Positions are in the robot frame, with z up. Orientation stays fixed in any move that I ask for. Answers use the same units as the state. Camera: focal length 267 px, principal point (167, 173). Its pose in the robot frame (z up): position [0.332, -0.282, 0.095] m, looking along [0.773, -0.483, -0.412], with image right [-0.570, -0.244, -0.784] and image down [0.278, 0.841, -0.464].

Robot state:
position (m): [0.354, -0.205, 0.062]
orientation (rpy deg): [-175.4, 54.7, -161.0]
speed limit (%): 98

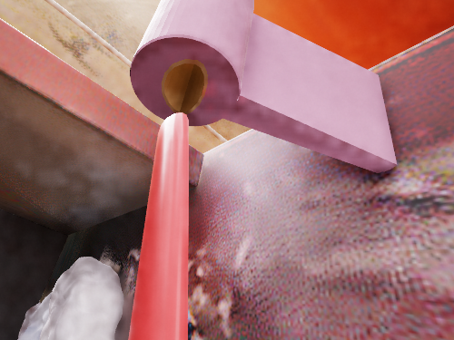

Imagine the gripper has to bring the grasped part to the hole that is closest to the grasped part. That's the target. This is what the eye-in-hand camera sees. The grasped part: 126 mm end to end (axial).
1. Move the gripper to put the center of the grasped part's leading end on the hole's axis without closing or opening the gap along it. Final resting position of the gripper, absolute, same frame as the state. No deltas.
[0.360, -0.205, 0.060]

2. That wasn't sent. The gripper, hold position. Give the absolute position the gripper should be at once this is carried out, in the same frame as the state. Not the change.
[0.354, -0.205, 0.062]
